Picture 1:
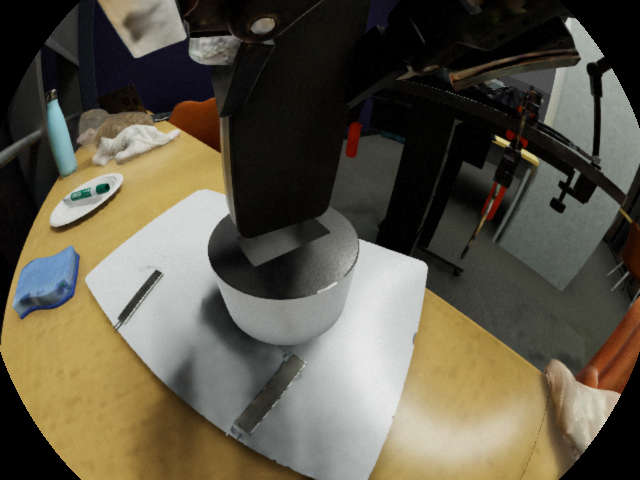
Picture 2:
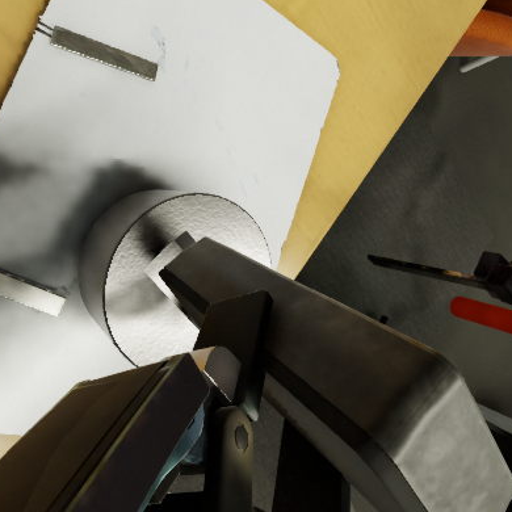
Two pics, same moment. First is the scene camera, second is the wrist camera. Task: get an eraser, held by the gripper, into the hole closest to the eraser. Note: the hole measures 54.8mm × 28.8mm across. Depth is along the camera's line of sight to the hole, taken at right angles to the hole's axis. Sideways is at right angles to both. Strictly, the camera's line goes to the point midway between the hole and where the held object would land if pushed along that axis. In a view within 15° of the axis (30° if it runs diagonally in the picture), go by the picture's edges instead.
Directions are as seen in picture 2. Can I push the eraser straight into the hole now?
No. Swing the eraser's rear end 5.3° up in the image, pivoting on its leading end. Roll it 4.1° counterclockwise, as seen from its rear end. Shift the eraser 5 mm away from the camera. Then guide it straight in.
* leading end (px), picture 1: (277, 213)
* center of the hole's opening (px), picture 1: (283, 235)
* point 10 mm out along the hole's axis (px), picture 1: (282, 222)
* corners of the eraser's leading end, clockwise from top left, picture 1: (230, 211), (301, 192), (324, 216), (246, 241)
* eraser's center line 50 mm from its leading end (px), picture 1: (281, 125)
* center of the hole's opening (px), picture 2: (197, 286)
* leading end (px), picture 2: (207, 291)
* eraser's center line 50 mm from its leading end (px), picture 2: (262, 333)
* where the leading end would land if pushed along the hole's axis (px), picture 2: (189, 282)
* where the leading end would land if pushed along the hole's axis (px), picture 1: (278, 239)
